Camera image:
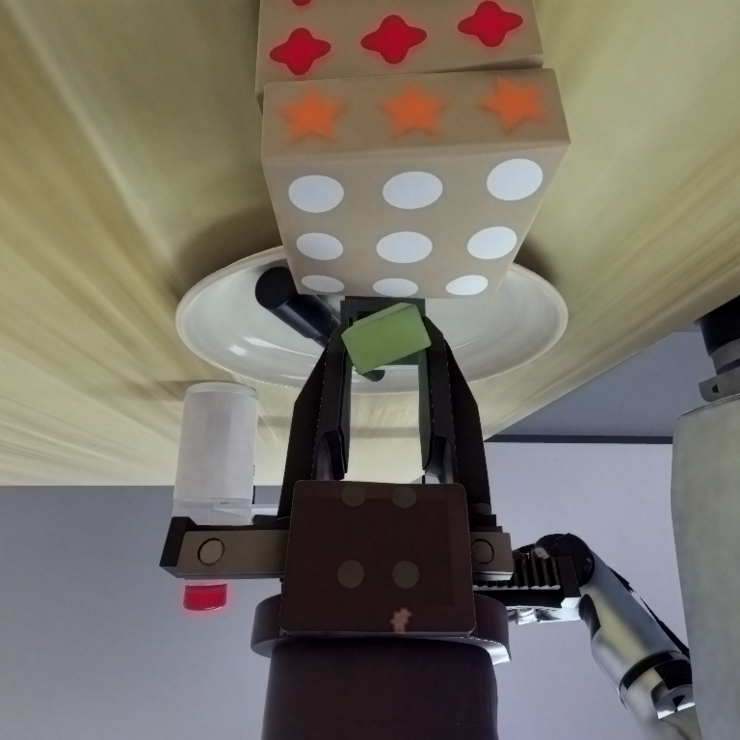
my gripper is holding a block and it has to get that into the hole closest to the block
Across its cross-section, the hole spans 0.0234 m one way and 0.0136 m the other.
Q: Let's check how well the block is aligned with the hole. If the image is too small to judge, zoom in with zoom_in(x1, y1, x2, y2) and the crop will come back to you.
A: zoom_in(300, 240, 470, 410)
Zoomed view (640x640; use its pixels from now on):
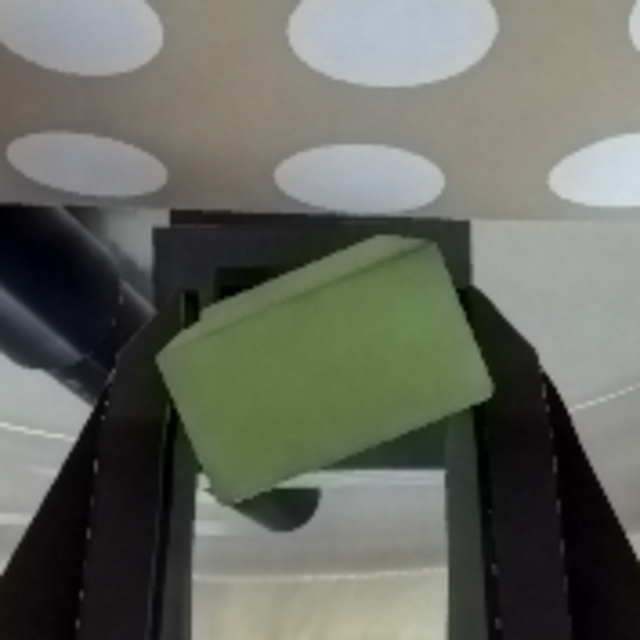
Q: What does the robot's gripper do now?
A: Swing the block's back end 12° toward the top of the picture, pivoting on its leading end. Turn it 22° clockwise, as seen from its back end. Then push it straight in.
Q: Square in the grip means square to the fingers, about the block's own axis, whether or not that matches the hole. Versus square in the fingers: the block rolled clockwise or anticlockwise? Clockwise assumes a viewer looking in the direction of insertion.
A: Anticlockwise
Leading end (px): [313, 323]
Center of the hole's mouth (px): [317, 323]
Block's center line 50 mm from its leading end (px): [320, 354]
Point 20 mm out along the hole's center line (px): [317, 293]
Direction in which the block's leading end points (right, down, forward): [0.01, -0.14, 0.99]
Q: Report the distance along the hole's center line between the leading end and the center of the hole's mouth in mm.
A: Unclear when looking along the axis: roughly 0 to 6 mm. A side view would settle it.
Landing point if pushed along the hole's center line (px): [313, 326]
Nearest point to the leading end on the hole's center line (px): [317, 320]
